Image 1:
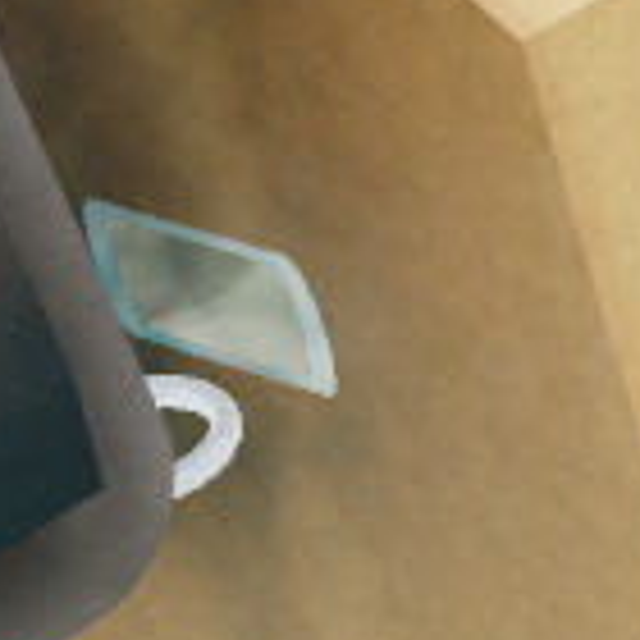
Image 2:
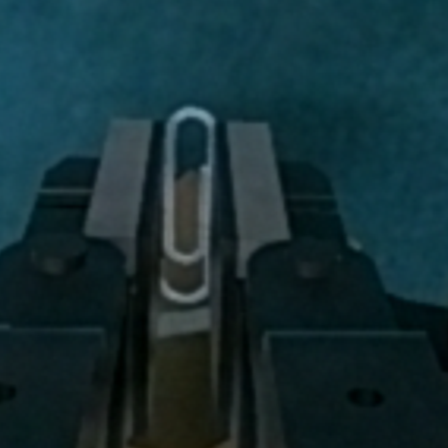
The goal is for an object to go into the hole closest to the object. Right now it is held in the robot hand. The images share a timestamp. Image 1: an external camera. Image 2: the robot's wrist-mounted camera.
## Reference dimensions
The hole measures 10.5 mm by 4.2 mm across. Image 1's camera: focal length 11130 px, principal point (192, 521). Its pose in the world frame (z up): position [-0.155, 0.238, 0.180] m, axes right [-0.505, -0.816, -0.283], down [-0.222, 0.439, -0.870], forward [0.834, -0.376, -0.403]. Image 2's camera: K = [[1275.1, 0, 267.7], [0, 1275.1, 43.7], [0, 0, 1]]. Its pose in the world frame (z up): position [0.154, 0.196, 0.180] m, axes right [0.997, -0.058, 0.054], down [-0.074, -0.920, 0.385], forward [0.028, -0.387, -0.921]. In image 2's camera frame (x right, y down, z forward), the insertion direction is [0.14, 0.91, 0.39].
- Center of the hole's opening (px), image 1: (208, 296)
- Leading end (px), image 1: (228, 398)
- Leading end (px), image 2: (183, 302)
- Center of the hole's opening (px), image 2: (189, 321)
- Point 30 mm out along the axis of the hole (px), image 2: (148, 114)
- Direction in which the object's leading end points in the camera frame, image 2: [-0.05, 0.93, 0.37]
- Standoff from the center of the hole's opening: 1 mm
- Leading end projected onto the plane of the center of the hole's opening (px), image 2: (184, 307)
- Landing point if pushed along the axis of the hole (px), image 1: (246, 387)

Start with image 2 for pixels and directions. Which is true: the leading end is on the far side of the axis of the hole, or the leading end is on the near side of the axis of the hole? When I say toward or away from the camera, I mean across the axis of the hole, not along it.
Far side

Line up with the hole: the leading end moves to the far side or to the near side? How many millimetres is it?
Near side, 3 mm

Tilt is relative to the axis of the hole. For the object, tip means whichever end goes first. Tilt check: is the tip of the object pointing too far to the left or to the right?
left

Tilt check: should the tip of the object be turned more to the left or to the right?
right

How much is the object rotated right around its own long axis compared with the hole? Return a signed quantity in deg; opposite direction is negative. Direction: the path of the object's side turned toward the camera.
-6.1

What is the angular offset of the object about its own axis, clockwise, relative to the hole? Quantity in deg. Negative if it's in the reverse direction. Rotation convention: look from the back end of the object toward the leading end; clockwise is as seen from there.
6.1

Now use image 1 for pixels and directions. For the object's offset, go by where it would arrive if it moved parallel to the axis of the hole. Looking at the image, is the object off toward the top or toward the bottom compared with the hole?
It's off toward the bottom of the image.

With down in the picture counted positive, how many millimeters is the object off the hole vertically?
3 mm
